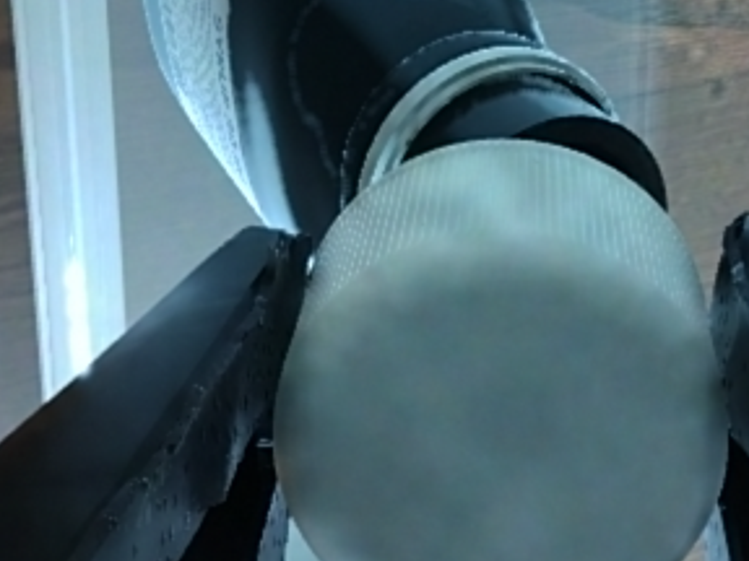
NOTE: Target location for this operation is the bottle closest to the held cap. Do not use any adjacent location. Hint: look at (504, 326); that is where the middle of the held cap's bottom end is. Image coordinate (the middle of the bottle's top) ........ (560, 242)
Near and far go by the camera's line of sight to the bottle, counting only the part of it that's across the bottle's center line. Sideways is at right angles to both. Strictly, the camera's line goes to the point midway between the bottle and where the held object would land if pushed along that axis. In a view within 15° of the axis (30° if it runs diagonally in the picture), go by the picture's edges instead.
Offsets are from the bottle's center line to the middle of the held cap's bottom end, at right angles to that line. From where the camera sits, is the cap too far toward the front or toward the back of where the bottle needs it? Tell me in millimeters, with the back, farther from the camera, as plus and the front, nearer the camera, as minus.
-13.3 mm
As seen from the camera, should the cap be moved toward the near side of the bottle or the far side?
far
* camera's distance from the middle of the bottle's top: 12.0 cm
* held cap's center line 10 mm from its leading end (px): (501, 403)
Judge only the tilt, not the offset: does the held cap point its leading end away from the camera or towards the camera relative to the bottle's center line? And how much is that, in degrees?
20 deg away
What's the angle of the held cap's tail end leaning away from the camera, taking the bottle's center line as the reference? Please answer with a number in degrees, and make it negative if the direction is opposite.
-20
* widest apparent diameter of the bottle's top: 266 px
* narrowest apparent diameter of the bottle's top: 205 px
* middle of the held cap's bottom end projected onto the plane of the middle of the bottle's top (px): (410, 226)
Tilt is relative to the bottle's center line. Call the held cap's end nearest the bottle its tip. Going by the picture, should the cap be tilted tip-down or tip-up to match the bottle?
tip-down
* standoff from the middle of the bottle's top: 18.0 mm
